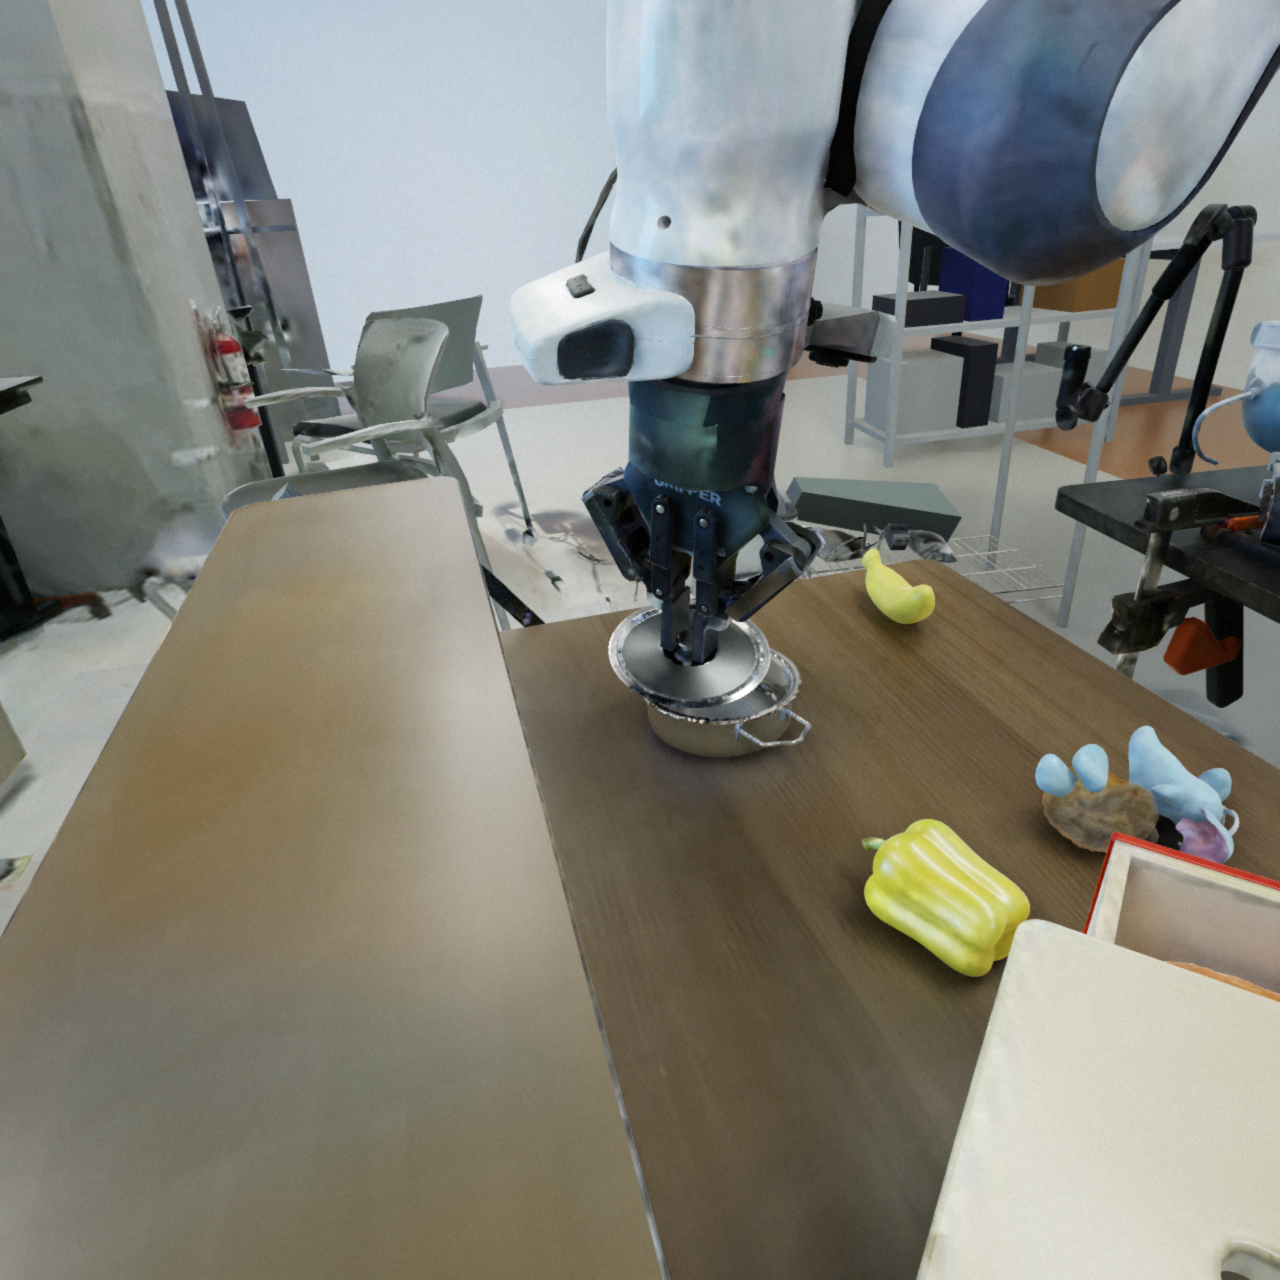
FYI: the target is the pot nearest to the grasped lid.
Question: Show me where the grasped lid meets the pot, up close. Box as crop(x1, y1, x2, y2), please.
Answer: crop(450, 450, 840, 840)
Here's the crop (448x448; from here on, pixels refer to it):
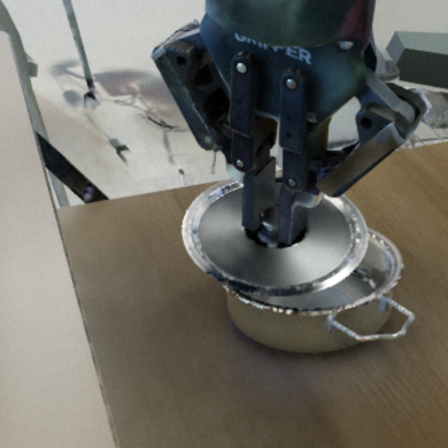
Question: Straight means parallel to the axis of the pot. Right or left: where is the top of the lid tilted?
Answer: right
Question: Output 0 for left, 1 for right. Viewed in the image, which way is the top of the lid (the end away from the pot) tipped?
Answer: 1
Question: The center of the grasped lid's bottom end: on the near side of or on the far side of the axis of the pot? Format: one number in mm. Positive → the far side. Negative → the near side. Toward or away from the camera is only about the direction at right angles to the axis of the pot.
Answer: +3
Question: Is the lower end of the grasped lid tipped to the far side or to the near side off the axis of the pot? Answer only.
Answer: far side
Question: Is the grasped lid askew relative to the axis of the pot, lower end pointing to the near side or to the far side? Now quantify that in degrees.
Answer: far side, 13°
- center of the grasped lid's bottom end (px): (274, 232)
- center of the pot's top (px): (308, 260)
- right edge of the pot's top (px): (403, 258)
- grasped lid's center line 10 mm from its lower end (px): (275, 218)
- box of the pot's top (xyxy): [216, 216, 403, 311]
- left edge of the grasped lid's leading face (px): (183, 229)
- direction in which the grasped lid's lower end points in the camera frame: [-0.01, 0.75, 0.66]
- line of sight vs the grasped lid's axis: 48°
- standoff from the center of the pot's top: 16 mm
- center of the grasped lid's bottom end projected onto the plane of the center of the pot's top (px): (275, 258)
